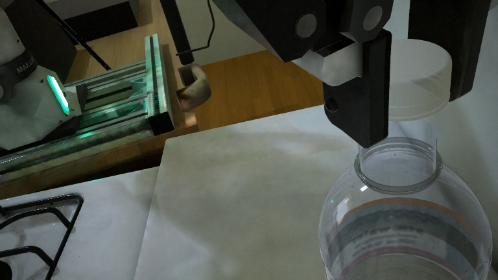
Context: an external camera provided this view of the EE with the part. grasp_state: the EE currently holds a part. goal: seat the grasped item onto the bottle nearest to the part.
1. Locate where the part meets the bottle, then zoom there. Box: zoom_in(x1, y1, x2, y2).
zoom_in(290, 30, 490, 230)
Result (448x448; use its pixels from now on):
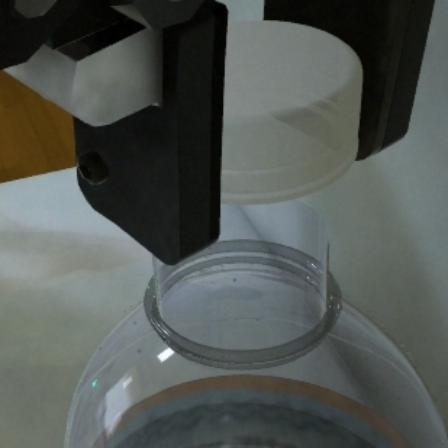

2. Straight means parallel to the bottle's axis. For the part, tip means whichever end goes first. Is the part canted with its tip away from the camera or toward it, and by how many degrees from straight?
Tip away from the camera, 2°

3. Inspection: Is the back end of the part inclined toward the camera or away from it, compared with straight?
The back end is inclined 2° toward the camera.

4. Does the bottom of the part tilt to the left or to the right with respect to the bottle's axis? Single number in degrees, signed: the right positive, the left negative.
-3

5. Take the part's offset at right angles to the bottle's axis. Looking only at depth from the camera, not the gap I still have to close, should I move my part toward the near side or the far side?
Toward the near side.

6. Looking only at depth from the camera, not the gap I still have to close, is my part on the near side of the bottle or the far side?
It's on the far side.
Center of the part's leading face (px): (243, 144)
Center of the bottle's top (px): (238, 291)
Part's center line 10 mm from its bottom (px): (245, 80)
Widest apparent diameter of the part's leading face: 221 px
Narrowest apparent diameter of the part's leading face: 113 px
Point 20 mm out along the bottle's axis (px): (234, 181)
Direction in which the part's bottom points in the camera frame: [0.19, 0.78, 0.60]
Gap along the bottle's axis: 25.3 mm
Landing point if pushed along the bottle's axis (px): (248, 287)
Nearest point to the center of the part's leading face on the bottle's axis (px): (233, 149)
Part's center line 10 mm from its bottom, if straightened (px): (241, 79)
